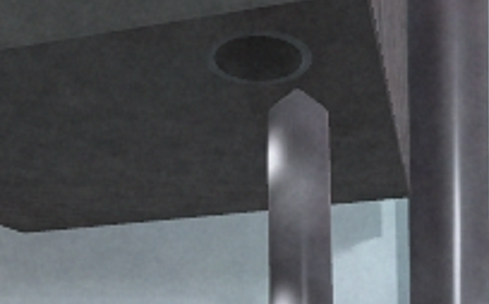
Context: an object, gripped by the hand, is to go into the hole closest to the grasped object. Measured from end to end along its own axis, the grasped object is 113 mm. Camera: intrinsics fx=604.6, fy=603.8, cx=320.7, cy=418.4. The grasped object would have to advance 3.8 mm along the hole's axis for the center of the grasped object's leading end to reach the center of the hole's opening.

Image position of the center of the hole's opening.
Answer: (258, 59)
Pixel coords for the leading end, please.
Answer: (297, 91)
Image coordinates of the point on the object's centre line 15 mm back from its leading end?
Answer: (299, 203)
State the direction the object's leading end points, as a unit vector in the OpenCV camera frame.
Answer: [-0.02, -1.00, 0.05]
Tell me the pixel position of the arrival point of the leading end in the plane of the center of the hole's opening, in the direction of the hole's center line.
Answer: (296, 61)
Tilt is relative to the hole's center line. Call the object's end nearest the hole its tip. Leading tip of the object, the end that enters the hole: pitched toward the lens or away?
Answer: Away
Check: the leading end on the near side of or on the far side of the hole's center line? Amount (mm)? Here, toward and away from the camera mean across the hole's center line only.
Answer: 0.5 mm to the far side
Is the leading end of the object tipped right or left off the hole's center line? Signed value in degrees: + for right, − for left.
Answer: +1
